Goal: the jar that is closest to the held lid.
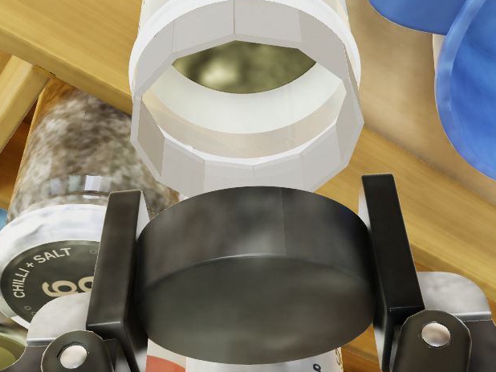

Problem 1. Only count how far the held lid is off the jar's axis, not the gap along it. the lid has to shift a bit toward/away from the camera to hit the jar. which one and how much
toward, 29.9 mm
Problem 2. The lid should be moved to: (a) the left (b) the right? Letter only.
a
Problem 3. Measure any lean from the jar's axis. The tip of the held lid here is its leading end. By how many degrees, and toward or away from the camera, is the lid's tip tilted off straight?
8 degrees, toward the camera.
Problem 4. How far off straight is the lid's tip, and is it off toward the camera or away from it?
8°, toward the camera
